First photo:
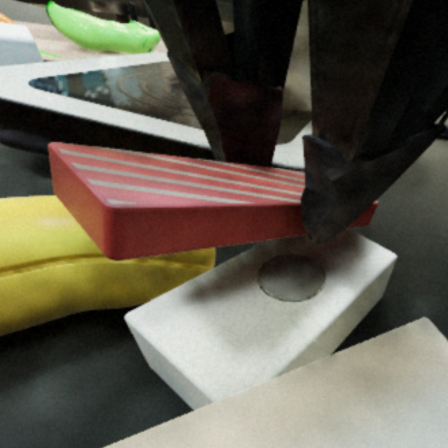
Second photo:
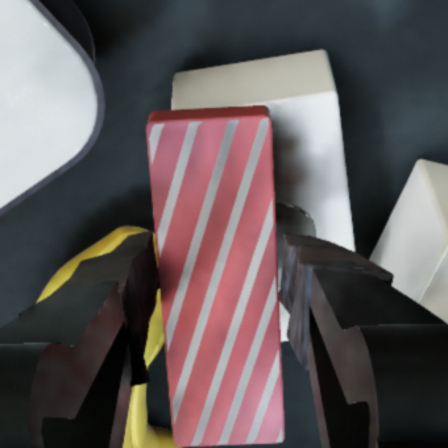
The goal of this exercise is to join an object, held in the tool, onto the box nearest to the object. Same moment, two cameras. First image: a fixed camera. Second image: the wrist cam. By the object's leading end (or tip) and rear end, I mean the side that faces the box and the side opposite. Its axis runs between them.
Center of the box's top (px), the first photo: (292, 275)
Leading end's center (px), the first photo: (264, 215)
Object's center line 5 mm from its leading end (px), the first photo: (268, 197)
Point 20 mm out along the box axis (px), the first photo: (297, 213)
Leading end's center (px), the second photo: (220, 274)
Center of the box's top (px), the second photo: (276, 237)
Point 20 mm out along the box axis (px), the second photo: (281, 295)
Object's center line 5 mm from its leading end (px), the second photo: (219, 284)
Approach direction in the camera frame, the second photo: [0.00, -0.56, 0.83]
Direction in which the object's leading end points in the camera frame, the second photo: [0.02, -0.31, 0.95]
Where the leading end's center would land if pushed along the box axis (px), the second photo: (219, 239)
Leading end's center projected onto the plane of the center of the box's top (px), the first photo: (264, 250)

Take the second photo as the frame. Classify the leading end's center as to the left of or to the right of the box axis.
Left

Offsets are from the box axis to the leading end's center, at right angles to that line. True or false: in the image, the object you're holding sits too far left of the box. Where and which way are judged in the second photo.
True

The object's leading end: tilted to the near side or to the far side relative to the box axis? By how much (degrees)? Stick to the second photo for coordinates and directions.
16 degrees to the far side

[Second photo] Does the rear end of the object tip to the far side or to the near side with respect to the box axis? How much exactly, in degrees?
16 degrees to the near side

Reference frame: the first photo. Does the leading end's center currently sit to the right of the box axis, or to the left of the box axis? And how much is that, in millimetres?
8 mm left
